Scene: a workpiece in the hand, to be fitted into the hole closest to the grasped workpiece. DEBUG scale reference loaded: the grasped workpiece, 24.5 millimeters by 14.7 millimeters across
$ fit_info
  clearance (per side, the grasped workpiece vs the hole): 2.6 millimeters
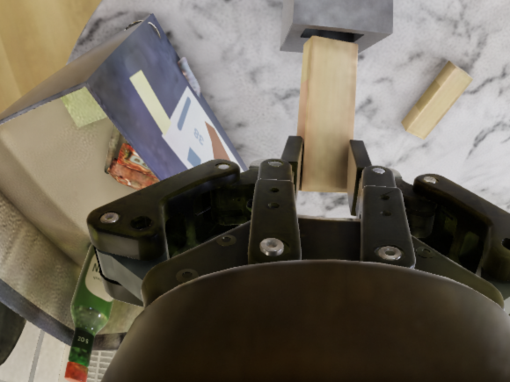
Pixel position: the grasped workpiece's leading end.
x=330, y=43
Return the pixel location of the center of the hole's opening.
x=331, y=35
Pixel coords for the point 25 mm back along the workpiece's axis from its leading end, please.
x=327, y=91
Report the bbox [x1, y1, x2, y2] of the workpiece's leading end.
[303, 34, 358, 51]
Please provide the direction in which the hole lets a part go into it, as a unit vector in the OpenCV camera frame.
[0.05, -1.00, -0.03]
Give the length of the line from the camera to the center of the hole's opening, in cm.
18.9 cm
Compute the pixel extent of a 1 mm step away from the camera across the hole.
0.5
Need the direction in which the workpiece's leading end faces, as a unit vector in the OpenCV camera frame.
[0.07, -0.99, 0.10]
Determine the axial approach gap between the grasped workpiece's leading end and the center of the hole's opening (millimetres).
4.4 mm
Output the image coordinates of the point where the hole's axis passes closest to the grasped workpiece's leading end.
x=330, y=43
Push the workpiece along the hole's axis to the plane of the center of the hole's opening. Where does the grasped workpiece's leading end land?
x=331, y=35
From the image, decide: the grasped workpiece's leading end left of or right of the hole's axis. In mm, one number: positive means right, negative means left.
-0.1
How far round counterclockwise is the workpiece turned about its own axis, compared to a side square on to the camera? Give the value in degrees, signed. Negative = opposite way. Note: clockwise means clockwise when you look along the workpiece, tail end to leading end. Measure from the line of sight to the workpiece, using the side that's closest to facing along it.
-20
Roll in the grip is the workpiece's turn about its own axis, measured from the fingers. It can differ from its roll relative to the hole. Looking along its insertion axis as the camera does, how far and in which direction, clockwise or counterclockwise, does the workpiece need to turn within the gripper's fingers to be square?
It needs to turn 18° counterclockwise in the fingers.
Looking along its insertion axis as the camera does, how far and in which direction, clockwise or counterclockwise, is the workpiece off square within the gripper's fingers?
It's 18° clockwise off square in the fingers.
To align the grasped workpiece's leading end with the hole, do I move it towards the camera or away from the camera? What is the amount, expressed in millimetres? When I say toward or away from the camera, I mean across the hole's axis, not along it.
Away, 0.6 mm
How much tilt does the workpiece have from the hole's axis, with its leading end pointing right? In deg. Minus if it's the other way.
+1
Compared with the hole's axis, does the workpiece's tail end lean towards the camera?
Yes
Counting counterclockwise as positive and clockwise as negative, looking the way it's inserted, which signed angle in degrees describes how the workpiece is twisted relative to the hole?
-8°
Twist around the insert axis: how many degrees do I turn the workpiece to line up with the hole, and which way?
8°, counterclockwise
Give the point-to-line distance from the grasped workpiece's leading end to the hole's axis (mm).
0.6 mm
